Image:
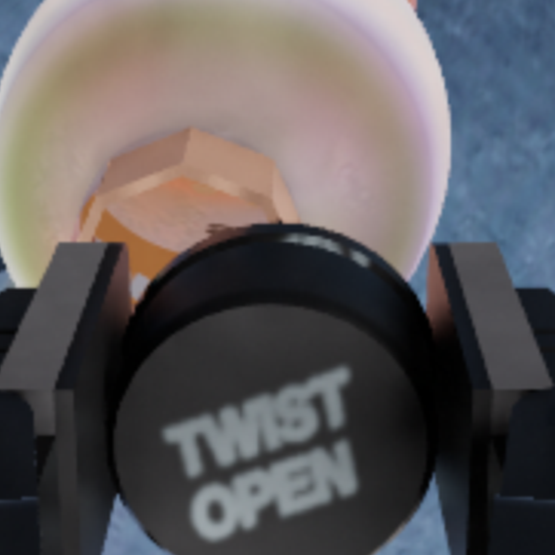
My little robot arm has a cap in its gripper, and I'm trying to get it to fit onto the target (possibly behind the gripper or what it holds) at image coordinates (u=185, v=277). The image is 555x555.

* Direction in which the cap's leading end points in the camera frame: [-0.02, -0.30, 0.95]
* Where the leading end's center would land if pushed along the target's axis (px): [281, 307]
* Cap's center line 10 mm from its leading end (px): [277, 415]
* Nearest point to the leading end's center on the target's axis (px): [172, 339]
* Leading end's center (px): [279, 371]
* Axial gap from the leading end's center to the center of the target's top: 16.2 mm
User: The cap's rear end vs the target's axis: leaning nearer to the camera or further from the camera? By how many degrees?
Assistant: Nearer, 1°
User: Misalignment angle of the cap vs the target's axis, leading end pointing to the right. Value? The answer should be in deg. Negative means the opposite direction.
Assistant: 0
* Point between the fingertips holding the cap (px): [278, 352]
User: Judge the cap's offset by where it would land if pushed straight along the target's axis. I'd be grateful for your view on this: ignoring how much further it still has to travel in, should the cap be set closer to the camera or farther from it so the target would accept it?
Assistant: closer
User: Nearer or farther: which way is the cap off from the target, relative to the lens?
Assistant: Farther
